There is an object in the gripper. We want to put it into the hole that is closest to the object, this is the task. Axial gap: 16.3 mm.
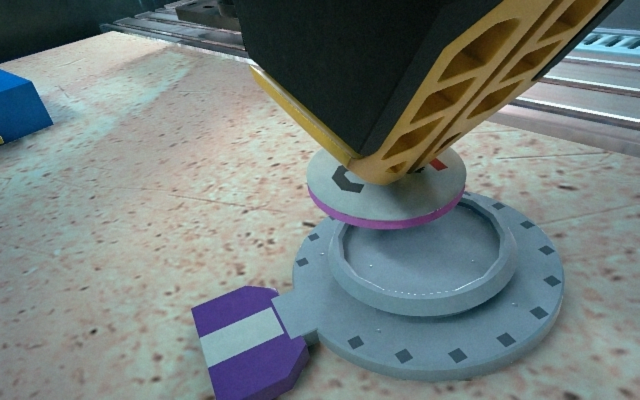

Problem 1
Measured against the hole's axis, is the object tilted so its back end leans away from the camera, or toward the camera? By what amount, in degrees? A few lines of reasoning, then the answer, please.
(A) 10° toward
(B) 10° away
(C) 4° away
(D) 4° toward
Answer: Leading end at (384, 178)
10 mm back along its center line: (384, 145)
If it were straight, that would be at (381, 144)
The difference has a component of 1.3 px toward the camera
At about 1.9 px/mm, that's 1.3 / 1.9 = 0.7 mm
Its back end leans asin(0.7 / 10) = 4° that way, so its leading end points away from the camera
Answer: D
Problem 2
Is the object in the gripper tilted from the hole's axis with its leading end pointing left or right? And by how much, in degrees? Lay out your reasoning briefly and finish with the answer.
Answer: Leading end at (384, 178)
10 mm back along its center line: (384, 145)
If it were straight, that would be at (381, 144)
The difference has a component of 3.3 px right
At about 4.11 px/mm, that's 3.3 / 4.11 = 0.8 mm
Its back end leans asin(0.8 / 10) = 5° that way, so its leading end points left
Answer: 5° left
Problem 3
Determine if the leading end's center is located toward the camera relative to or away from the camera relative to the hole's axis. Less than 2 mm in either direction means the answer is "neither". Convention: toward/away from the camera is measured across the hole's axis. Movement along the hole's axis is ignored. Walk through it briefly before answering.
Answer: Leading end at (384, 178), hole at (418, 235)
Gap along the axis ≈ 16.3 mm
Pushed straight in, it lands at (389, 228)
Its miss has a component of 8.4 px away from the camera
Scale that way ≈ 2.28 px/mm
Offset = 8.4 / 2.28 = 3.7 mm
Answer: Away
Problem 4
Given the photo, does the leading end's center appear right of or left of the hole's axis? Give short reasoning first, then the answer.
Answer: Leading end at (384, 178), hole at (418, 235)
Gap along the axis ≈ 16.3 mm
Pushed straight in, it lands at (389, 228)
Its miss has a component of 28.8 px left
Scale that way ≈ 3.72 px/mm
Offset = 28.8 / 3.72 = 7.7 mm
Answer: Left
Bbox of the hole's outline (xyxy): [340, 191, 502, 292]
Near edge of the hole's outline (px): (424, 293)
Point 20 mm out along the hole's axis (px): (415, 171)
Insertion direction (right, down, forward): [0.15, 0.82, 0.55]
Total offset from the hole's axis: 8.6 mm
